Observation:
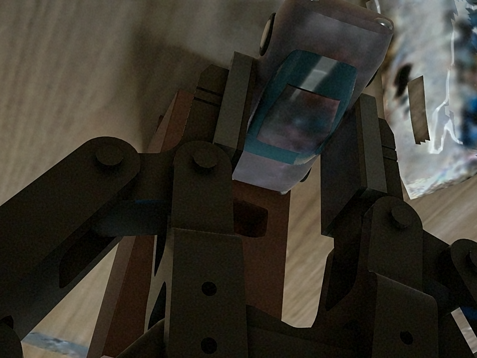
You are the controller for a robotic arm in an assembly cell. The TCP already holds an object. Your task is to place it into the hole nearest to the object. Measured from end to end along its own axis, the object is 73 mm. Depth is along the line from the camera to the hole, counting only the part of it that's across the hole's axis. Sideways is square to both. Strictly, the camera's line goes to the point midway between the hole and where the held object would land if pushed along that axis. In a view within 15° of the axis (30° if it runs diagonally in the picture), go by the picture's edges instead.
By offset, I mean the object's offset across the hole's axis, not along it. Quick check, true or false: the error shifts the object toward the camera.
False
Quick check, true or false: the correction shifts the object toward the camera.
True
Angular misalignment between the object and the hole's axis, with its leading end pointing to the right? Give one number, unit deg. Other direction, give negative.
9
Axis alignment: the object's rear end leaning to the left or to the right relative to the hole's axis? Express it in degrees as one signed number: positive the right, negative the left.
-9
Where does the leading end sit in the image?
(252, 181)
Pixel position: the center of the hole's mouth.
(228, 212)
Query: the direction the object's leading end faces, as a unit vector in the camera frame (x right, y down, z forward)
[-0.28, 0.57, 0.78]
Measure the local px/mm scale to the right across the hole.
2.9
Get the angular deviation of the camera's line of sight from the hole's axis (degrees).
37°
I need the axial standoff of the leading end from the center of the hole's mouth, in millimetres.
10.6 mm
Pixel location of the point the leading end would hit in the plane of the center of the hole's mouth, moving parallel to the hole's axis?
(239, 195)
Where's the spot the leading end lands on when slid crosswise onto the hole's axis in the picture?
(241, 198)
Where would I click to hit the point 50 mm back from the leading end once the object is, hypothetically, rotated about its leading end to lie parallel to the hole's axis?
(336, 89)
